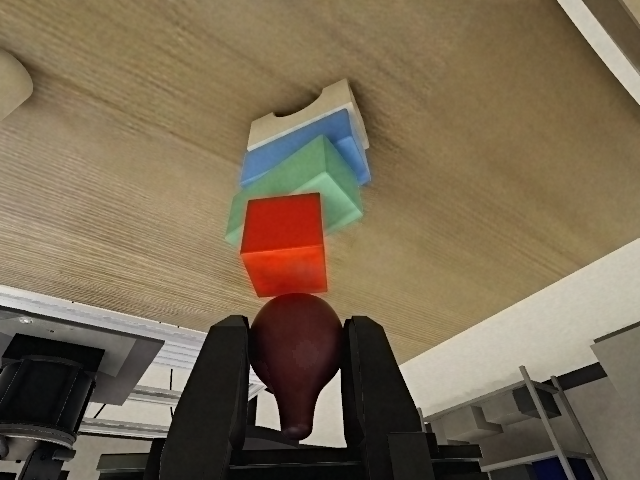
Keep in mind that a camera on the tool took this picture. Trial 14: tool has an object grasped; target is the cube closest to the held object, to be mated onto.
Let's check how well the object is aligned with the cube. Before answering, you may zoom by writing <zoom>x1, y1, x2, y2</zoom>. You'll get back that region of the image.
<zoom>180, 120, 540, 480</zoom>
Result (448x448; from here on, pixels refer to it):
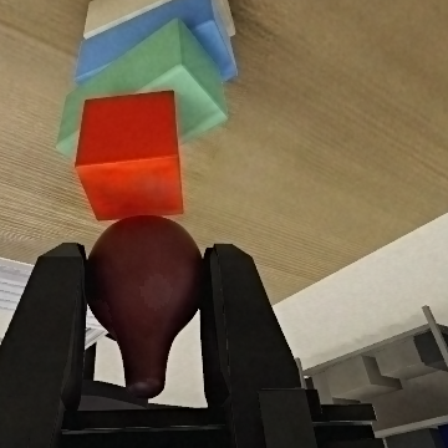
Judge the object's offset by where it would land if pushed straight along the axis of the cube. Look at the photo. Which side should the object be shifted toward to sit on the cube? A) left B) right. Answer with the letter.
A
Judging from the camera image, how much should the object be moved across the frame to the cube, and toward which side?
3.4 mm toward the left
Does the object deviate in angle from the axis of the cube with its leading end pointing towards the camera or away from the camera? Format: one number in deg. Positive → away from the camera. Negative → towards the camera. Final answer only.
12
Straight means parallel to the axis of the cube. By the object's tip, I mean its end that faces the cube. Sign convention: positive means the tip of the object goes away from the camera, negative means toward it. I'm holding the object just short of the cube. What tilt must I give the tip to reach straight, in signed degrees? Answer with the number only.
-12
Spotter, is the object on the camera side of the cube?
No
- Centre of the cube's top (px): [134, 192]
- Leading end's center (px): [145, 250]
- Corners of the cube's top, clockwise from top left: [73, 167], [178, 156], [187, 214], [97, 223]
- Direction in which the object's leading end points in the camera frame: [-0.05, -0.58, 0.81]
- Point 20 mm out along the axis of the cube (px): [133, 252]
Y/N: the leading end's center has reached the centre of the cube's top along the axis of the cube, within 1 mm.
No
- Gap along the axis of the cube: 15.4 mm
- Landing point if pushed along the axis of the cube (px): [145, 205]
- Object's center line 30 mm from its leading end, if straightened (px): [145, 362]
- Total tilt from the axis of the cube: 12 degrees
